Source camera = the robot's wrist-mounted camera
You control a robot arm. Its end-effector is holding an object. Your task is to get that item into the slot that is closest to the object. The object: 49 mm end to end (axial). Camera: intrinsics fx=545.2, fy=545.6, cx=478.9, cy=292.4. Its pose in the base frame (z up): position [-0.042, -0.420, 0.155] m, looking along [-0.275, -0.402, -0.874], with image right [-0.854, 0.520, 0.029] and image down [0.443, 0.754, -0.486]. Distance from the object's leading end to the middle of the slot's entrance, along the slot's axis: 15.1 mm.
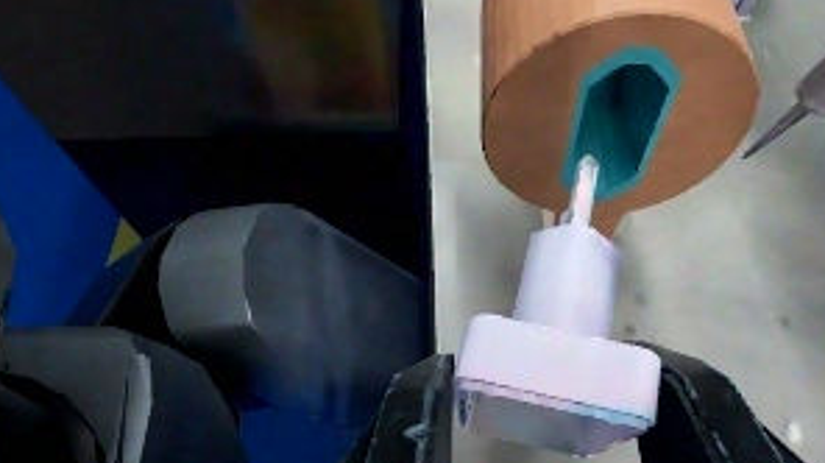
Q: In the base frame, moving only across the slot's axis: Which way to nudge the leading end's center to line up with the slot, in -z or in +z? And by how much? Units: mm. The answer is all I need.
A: -z, 1 mm
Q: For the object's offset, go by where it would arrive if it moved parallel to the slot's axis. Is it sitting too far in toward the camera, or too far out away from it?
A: Too far in toward the camera
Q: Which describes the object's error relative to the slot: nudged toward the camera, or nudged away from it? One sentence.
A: It's nudged toward the camera.
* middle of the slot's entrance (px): (614, 136)
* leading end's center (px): (579, 187)
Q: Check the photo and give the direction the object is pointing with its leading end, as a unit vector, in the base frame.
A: [-0.69, -0.72, 0.12]
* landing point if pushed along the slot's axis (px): (572, 132)
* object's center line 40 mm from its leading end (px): (544, 380)
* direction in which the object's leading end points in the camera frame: [0.22, -0.90, 0.37]
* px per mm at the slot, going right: 4.8
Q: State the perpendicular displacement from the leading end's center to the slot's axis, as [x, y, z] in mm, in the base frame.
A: [-7.7, 4.7, -0.9]
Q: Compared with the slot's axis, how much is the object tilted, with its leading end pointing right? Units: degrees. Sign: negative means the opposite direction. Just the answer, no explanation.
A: 14
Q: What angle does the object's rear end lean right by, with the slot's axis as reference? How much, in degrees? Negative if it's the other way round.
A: -14
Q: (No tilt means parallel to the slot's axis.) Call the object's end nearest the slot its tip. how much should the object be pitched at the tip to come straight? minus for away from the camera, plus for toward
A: -3°
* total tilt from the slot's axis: 14 deg
